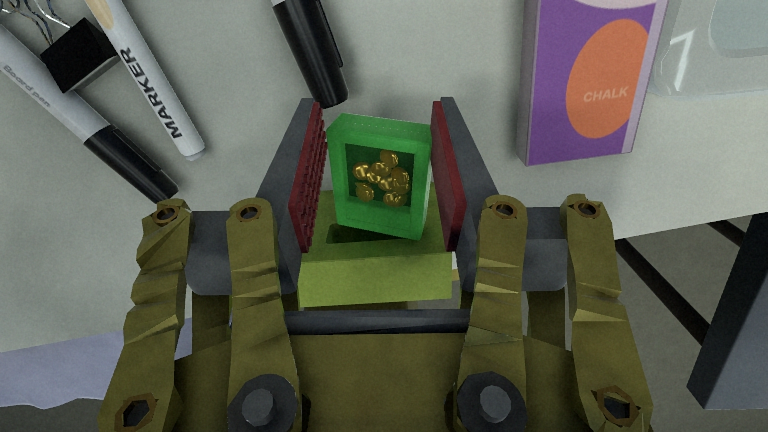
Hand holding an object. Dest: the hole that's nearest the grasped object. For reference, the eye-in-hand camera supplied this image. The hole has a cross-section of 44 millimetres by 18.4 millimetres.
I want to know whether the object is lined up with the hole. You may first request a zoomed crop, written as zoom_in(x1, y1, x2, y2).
zoom_in(250, 40, 480, 270)
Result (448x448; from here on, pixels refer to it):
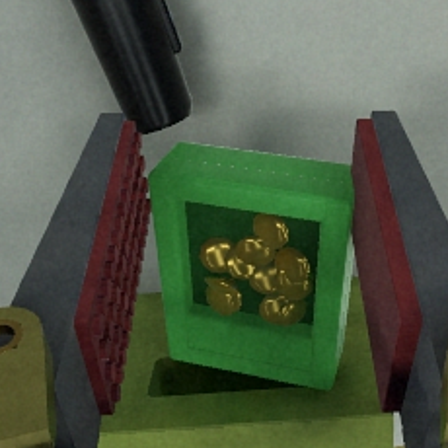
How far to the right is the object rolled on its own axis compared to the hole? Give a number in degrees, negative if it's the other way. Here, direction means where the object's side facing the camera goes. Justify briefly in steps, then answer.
Across its leading end, its midline runs from (180, 340) to (337, 371)
Matched to the hole, that would run from (175, 355) to (338, 355)
So it's rolled about 16° to the left
Answer: -16
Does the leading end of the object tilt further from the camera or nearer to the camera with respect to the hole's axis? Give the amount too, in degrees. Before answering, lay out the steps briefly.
If it were straight, the object would be seen about 56° from end-on
It's seen about 46° from end-on
Its tail end leans 56 - 46 = 10° nearer to the camera, so its leading end points further from the camera
Answer: 10° further
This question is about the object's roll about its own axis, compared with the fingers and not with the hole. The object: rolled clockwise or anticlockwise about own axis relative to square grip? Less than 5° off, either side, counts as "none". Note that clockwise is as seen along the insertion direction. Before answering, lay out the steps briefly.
Across its leading end, its midline runs from (180, 340) to (337, 371)
Square in the fingers, that would run from (175, 356) to (338, 354)
So it's rolled about 17° clockwise
Answer: Clockwise
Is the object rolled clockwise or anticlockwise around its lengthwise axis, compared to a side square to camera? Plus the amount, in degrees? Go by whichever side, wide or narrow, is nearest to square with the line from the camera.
16° clockwise
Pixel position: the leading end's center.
(256, 355)
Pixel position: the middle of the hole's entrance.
(232, 371)
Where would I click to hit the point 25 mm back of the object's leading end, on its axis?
(256, 279)
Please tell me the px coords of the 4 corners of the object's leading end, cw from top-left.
(191, 320), (343, 349), (330, 394), (168, 361)
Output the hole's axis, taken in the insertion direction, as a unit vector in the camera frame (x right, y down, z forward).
[0.09, 0.84, 0.54]
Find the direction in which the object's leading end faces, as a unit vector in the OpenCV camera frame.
[0.00, 0.74, 0.68]
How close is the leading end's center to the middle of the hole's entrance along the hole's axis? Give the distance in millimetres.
4.3 mm
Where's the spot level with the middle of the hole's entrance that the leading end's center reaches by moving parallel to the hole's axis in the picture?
(258, 368)
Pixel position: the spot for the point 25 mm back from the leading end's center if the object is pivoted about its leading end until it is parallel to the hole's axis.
(246, 270)
